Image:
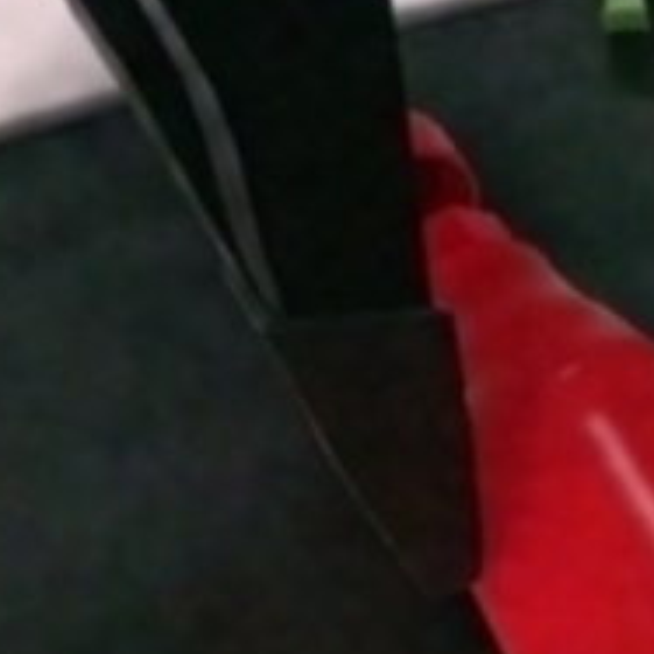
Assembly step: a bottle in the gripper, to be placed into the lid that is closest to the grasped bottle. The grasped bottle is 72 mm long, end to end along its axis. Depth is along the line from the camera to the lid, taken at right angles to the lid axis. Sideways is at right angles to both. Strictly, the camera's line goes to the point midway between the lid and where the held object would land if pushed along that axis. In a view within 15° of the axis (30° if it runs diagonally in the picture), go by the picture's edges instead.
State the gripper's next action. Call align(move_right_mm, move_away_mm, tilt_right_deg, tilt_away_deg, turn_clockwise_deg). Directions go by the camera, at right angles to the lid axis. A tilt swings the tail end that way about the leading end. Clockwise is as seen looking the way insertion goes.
align(-1.4, 1.7, 0, -2, 0)

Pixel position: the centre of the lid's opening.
(407, 217)

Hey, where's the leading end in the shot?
(446, 260)

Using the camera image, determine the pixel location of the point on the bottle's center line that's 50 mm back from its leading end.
(649, 593)

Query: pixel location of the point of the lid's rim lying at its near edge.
(377, 170)

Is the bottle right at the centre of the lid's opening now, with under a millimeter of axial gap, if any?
no

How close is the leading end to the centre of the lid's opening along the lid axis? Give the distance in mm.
13 mm

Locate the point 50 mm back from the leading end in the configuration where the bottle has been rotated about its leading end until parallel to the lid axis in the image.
(642, 585)

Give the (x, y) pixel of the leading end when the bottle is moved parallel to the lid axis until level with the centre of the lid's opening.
(410, 203)

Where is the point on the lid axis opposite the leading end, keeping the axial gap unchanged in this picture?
(442, 276)
